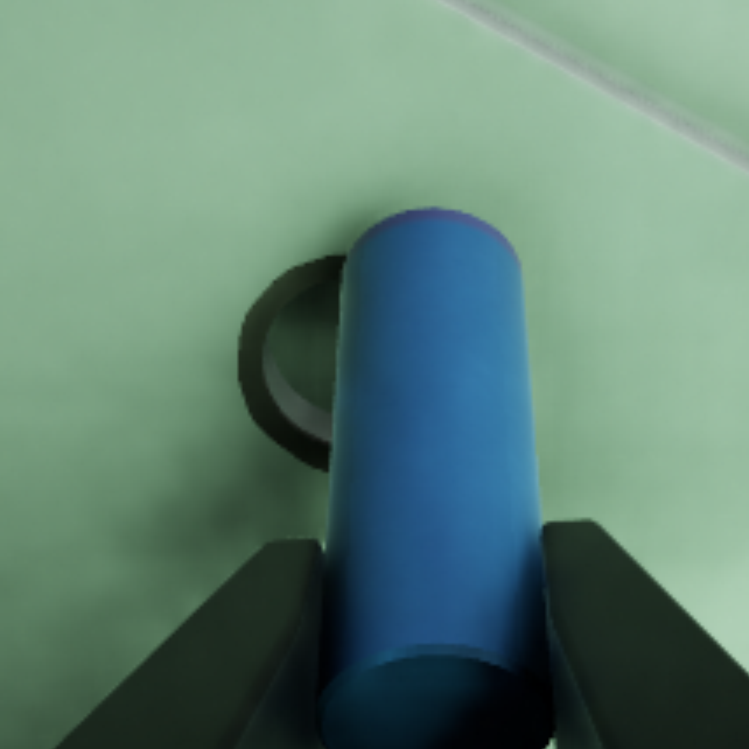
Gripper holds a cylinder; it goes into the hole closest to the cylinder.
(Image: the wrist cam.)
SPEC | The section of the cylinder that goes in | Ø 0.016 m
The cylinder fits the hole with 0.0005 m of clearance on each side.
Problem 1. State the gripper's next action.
Swing the cylinder's back end 19.1° toward the camera, pivoting on its leading end. Shift the cylinder 6.6 mm left and 10.0 mm away from the camera. Then guide it straight in.
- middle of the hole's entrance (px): (354, 364)
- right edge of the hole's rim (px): (446, 370)
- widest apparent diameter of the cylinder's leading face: 180 px
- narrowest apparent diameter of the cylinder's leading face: 144 px
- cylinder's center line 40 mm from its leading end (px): (436, 622)
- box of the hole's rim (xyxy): [262, 277, 446, 449]
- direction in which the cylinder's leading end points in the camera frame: [-0.02, -0.67, 0.74]
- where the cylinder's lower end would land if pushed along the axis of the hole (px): (432, 266)
